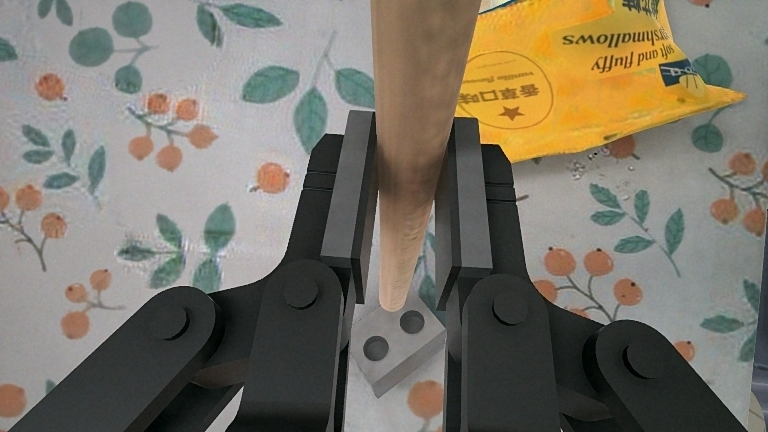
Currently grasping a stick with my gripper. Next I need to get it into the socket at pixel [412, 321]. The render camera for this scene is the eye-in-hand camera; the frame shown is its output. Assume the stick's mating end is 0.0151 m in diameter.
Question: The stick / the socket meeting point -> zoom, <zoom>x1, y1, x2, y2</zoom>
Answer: <zoom>320, 180, 480, 340</zoom>
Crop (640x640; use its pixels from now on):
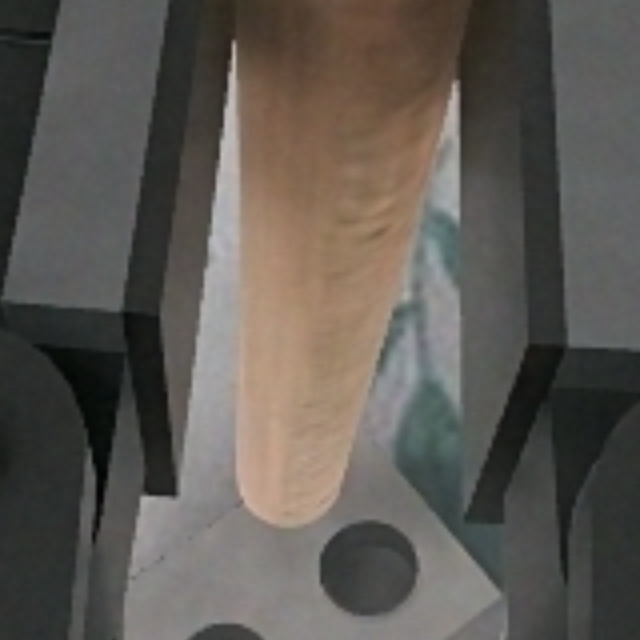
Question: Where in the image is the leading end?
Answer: (289, 475)
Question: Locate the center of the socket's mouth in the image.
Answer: (368, 567)
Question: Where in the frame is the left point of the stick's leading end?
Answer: (236, 481)
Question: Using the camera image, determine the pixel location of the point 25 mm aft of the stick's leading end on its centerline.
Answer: (293, 432)
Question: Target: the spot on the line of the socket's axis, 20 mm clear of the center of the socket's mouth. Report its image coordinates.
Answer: (363, 515)
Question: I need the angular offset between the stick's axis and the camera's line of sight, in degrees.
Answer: 12 degrees
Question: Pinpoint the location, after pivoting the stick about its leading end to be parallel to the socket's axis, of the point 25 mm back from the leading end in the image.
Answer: (274, 391)
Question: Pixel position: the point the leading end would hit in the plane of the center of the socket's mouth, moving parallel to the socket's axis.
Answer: (304, 561)
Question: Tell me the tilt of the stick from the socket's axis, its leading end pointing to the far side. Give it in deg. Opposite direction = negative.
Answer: 13
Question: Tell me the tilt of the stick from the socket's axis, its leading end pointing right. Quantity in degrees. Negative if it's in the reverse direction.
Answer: -4
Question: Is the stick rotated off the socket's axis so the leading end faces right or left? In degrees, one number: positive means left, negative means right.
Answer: 4
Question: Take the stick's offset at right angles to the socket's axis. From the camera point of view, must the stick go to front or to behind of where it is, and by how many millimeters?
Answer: To front, 2.4 mm
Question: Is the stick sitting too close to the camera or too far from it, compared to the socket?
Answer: Too far
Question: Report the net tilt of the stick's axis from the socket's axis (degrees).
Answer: 14 degrees
